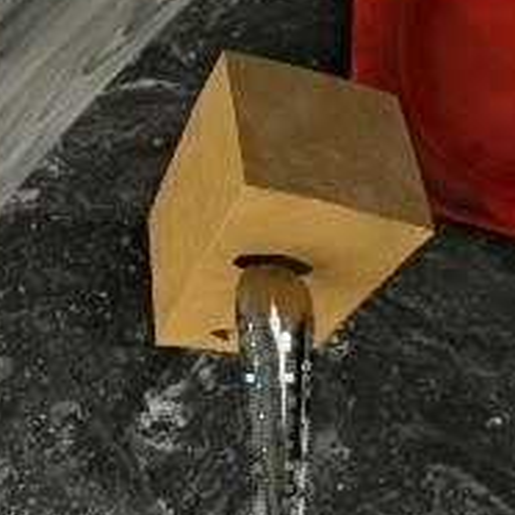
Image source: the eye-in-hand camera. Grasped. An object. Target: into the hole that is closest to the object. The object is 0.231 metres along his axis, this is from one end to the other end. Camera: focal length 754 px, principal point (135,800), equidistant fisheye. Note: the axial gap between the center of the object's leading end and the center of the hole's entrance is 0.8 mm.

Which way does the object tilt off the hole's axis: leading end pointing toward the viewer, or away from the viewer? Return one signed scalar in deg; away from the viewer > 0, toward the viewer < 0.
9
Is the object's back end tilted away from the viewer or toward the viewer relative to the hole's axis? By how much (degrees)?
9° toward
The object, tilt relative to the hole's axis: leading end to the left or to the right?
Right
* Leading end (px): (273,267)
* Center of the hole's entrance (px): (273,265)
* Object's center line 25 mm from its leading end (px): (276,332)
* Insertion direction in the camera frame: [-0.04, -1.00, -0.09]
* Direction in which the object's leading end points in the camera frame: [0.05, -1.00, 0.05]
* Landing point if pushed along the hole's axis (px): (272,265)
